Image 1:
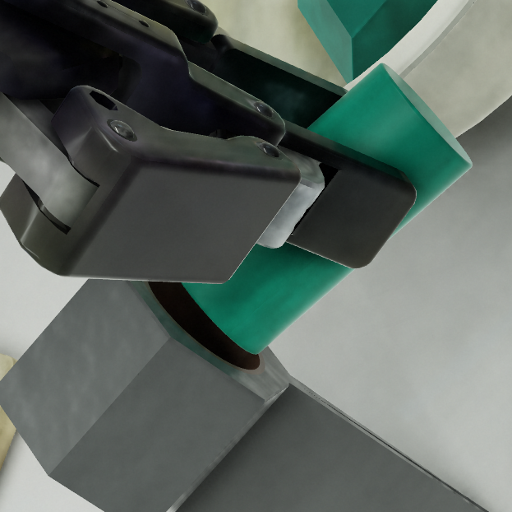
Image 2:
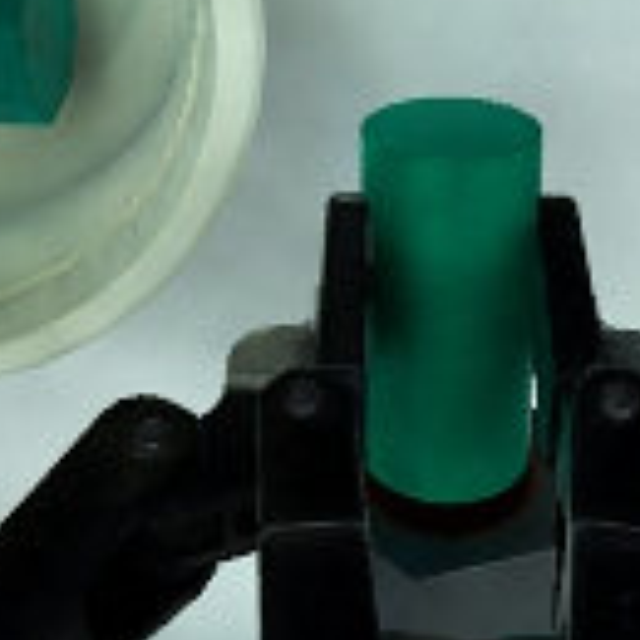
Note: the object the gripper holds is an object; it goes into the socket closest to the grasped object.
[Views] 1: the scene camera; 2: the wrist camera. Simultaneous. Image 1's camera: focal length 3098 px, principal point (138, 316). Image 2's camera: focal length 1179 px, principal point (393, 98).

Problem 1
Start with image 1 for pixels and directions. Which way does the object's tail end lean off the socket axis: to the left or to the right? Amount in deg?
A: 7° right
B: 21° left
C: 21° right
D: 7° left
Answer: A

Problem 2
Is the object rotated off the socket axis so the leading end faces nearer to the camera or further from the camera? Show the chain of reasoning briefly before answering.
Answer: If it were straight, the object would be seen about 74° from end-on
It's seen about 80° from end-on
Its tail end leans 80 - 74 = 6° further from the camera, so its leading end points nearer to the camera
Answer: nearer

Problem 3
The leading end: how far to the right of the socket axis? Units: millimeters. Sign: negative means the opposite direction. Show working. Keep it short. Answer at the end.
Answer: Leading end at (212, 303), socket at (203, 318)
Gap along the axis ≈ 3.6 mm
Pushed straight in, it lands at (201, 316)
Its miss has a component of 3.3 px to the left
Scale that way ≈ 4.81 px/mm
Offset = 3.3 / 4.81 = 0.7 mm
Answer: -0.7

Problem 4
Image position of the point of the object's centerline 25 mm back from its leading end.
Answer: (301, 224)

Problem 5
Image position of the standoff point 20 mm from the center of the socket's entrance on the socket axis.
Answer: (265, 248)

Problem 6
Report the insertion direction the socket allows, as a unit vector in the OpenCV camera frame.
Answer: [-0.63, 0.72, 0.30]

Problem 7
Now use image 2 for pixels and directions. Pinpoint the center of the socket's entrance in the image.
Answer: (446, 463)

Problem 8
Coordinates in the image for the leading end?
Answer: (445, 451)

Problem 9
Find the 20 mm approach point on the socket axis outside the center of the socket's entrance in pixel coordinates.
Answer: (450, 375)

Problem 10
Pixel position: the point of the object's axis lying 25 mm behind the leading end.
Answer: (447, 322)

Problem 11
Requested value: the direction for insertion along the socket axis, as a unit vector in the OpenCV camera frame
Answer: [-0.01, 0.88, 0.48]

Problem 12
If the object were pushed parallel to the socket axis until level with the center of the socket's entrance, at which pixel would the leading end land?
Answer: (444, 466)

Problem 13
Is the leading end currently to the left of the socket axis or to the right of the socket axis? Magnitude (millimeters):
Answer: left, 0.3 mm

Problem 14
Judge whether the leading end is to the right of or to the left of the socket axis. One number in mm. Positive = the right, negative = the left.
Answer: -0.3
